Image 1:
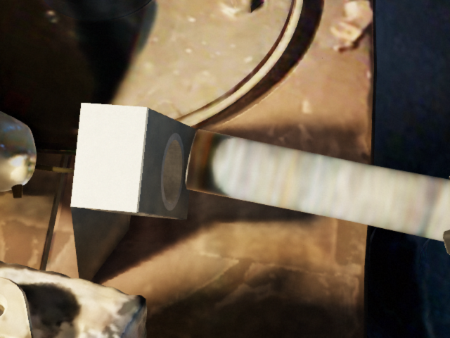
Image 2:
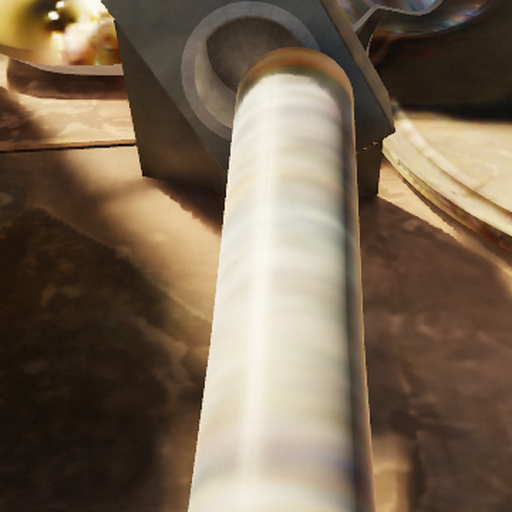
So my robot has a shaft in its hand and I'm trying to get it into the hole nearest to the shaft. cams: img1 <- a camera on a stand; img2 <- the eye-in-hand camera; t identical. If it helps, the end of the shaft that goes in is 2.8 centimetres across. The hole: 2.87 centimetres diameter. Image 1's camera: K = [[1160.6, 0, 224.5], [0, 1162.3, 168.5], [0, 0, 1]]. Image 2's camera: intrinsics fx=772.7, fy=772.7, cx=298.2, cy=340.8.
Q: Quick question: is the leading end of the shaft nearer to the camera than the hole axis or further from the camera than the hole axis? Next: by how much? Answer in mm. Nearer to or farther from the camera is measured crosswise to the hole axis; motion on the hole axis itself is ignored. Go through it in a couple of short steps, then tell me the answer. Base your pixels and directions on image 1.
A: Image 1: leading end at x=191, y=158, hole at x=173, y=171
Image 2: leading end at x=295, y=99, hole at x=253, y=77
Let g be the gap along the axis, d the offset away from image 1's camera, and s the offset downward in image 1
s ≈ -6.5 mm
In image 1 it looks 7.9 mm out along the axis: 0.96 g + 0.29 d = 7.9
In image 2 it looks 10.9 mm across the axis (right is positive): 0.76 d - 0.65 s = 10.9
Solving: g = 5.6 mm, d = 8.8 mm
So: 8.8 mm further
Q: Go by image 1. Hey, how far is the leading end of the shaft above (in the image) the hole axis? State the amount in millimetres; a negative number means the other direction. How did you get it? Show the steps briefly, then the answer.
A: Leading end at x=191, y=158, hole at x=173, y=171
Gap along the axis ≈ 5.5 mm
Pushed straight in, it lands at x=179, y=157
Its miss has a component of 14.3 px toward the top of the picture
Scale that way ≈ 2.19 px/mm
Offset = 14.3 / 2.19 = 6.5 mm
So: 6.5
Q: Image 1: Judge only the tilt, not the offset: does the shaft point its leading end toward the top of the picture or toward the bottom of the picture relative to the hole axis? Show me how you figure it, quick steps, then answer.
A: Leading end at x=191, y=158
50 mm back along its center line: x=298, y=180
If it were straight, that would be at x=298, y=167
The difference has a component of 13.3 px toward the bottom of the picture
At about 2.21 px/mm, that's 13.3 / 2.21 = 6.0 mm
Its rear end leans asin(6.0 / 50) = 7° that way, so its leading end points toward the top of the picture
So: up
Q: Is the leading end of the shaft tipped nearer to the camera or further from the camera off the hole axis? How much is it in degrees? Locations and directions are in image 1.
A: 10° nearer
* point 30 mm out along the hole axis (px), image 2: x=243, y=123
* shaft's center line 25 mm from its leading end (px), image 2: x=293, y=162
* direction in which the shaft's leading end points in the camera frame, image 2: [0.01, -0.76, 0.65]
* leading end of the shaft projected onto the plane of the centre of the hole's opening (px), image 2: x=295, y=91
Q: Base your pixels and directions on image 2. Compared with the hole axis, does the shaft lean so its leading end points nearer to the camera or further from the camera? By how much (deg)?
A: 12° nearer
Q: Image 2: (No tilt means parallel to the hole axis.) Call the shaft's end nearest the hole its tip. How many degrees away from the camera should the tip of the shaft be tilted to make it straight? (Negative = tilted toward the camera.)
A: 12°
